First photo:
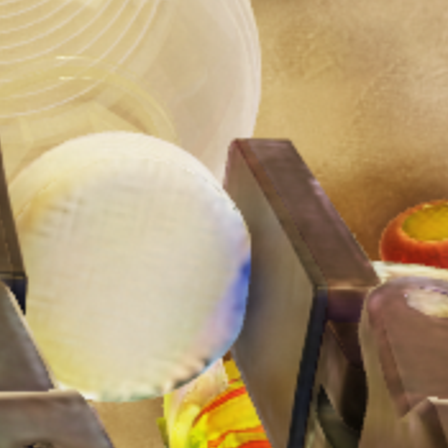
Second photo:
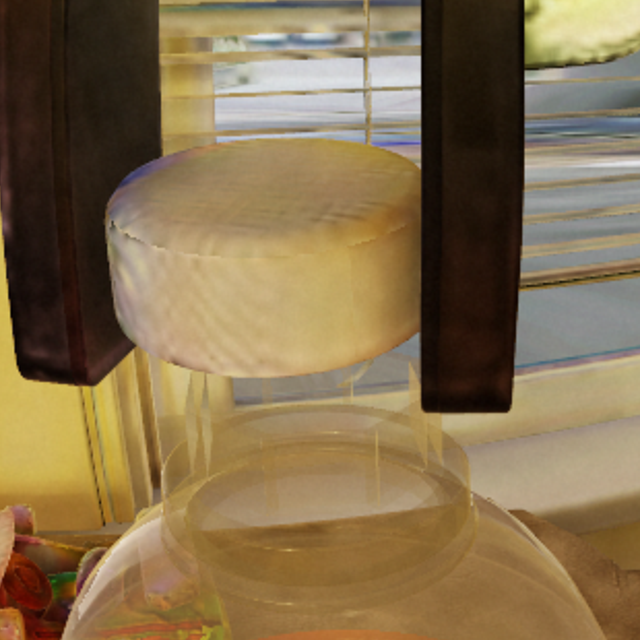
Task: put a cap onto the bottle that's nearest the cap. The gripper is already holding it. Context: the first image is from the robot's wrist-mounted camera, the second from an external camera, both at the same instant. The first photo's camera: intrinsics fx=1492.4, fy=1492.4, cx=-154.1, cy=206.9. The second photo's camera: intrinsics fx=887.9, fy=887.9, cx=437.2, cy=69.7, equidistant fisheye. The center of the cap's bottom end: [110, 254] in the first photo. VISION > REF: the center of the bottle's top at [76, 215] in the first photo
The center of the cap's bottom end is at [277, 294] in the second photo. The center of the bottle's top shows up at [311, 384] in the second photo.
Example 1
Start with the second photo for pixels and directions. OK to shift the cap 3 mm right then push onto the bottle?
Not yet. Swing the cap's tail end 9 deg farther from the camera, pivoting on its leading end. Then make that move, and slide it straight on.
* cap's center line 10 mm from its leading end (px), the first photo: [125, 283]
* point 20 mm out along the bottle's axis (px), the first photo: [101, 296]
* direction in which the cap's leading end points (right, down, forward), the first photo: [0.01, -0.29, 0.96]
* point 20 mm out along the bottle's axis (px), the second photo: [303, 167]
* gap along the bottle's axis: 8 mm
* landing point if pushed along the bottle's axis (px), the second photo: [282, 379]
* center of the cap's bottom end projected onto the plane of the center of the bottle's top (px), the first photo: [99, 222]
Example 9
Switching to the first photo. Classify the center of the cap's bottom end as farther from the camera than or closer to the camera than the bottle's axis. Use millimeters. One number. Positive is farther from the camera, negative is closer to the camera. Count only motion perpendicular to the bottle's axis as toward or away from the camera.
2
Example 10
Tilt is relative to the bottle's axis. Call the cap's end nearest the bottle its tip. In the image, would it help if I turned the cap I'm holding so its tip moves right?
Yes
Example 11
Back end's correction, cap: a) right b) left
b
